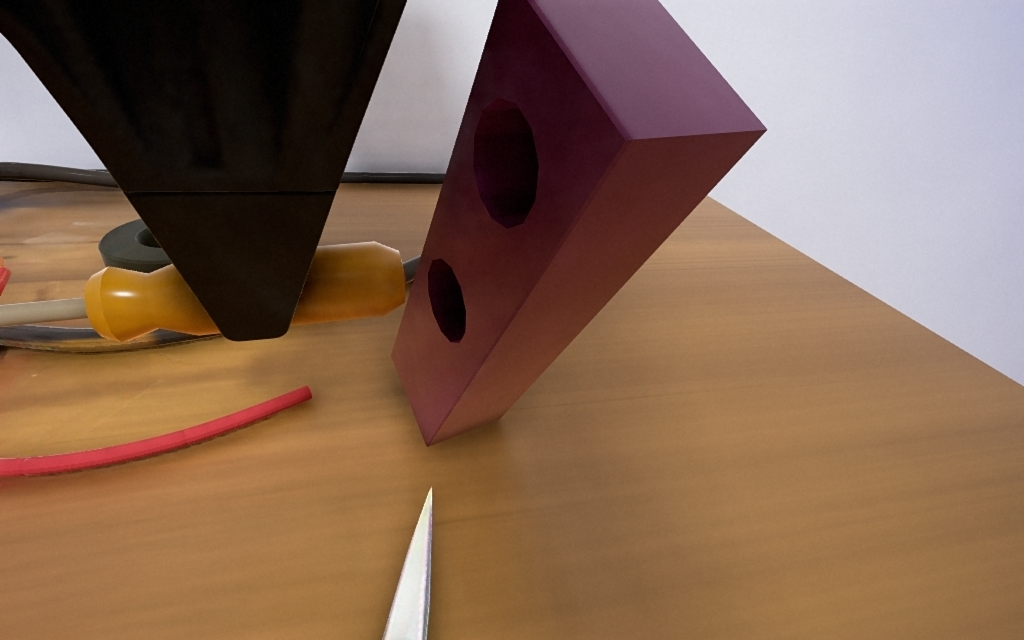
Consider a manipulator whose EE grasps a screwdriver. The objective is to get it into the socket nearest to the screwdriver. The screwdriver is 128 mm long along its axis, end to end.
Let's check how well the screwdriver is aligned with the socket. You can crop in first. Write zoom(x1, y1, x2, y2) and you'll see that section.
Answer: zoom(40, 40, 520, 520)
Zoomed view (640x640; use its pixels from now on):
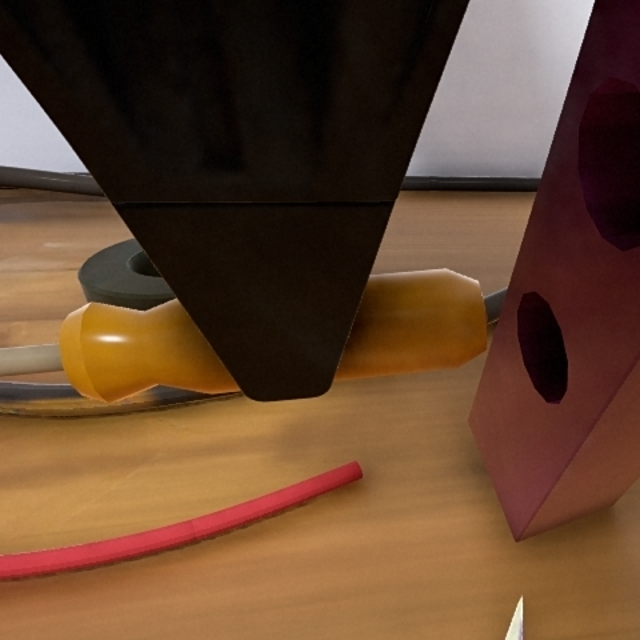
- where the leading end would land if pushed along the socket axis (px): [513, 310]
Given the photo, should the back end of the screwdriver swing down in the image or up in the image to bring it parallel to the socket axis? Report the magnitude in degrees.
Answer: 6 deg down
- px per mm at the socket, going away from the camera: 2.3
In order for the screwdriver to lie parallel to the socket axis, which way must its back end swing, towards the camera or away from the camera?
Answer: towards
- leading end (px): [487, 315]
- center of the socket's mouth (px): [541, 348]
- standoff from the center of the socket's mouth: 0.48 cm
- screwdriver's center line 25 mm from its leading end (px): [329, 330]
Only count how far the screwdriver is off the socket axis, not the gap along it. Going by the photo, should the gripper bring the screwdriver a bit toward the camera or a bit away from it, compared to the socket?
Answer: A bit toward the camera, 8.6 mm.
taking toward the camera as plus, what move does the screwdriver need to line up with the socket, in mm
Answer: +8.6 mm
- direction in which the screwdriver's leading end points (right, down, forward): [0.94, -0.12, 0.31]
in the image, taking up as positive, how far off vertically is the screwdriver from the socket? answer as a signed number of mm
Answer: +7.2 mm
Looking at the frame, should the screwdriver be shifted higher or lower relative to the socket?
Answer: Lower
